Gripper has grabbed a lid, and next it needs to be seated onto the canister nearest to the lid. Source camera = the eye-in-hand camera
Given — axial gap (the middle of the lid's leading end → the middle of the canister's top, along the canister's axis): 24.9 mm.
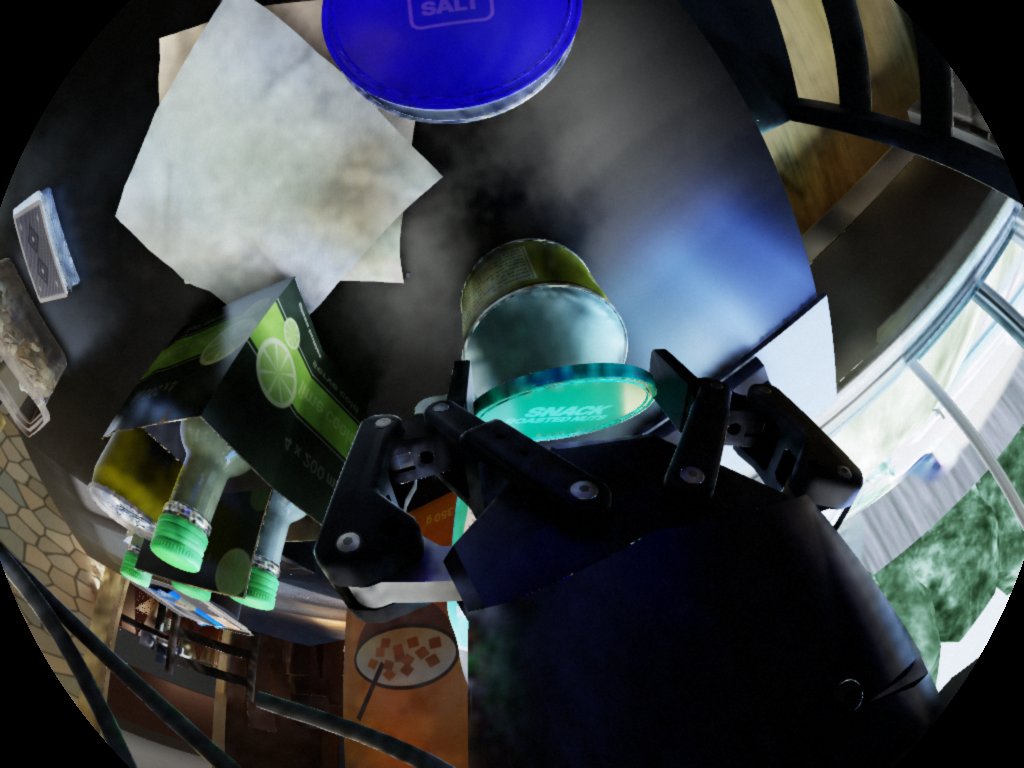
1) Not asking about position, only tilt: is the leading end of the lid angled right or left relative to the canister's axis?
Right
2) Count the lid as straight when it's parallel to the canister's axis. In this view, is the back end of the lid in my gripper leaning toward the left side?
Yes
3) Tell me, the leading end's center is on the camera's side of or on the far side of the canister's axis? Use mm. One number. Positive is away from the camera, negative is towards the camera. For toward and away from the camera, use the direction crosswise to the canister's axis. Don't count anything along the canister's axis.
+6
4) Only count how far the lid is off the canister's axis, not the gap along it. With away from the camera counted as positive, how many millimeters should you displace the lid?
-6 mm
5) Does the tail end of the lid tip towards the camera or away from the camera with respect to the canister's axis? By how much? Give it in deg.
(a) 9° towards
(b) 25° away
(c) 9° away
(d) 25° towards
b
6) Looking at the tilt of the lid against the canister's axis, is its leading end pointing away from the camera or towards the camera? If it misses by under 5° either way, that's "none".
Towards
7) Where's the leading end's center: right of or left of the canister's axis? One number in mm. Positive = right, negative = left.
+1
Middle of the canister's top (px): (547, 361)
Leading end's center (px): (562, 404)
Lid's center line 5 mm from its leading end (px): (564, 415)
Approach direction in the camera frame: [-0.12, -0.66, 0.74]
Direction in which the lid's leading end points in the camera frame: [-0.13, -0.92, 0.38]
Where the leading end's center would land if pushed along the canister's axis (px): (552, 370)
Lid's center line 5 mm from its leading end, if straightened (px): (565, 412)
